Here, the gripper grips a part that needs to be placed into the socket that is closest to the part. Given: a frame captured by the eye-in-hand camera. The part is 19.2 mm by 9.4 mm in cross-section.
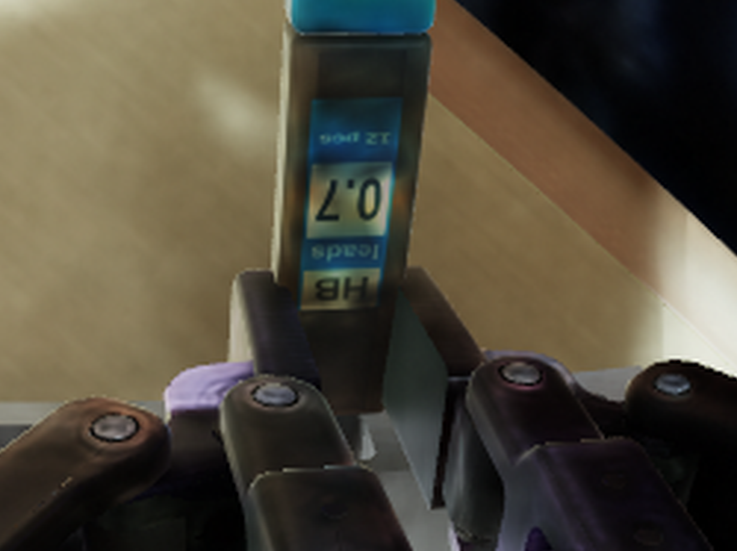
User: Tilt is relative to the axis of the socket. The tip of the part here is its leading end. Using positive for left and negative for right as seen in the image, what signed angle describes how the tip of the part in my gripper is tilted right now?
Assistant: 3°
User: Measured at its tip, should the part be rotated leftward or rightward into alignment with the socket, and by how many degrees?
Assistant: Rightward, 3°
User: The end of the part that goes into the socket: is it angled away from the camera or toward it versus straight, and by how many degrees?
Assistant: Away from the camera, 8°
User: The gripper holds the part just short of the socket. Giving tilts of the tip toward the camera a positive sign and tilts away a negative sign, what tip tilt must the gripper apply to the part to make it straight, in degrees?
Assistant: +8°
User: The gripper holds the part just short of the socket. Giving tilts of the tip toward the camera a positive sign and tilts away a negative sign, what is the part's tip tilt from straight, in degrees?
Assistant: -8°
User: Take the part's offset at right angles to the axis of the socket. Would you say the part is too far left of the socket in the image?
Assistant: No
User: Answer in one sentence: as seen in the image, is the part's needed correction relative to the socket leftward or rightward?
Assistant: Its needed correction is leftward.
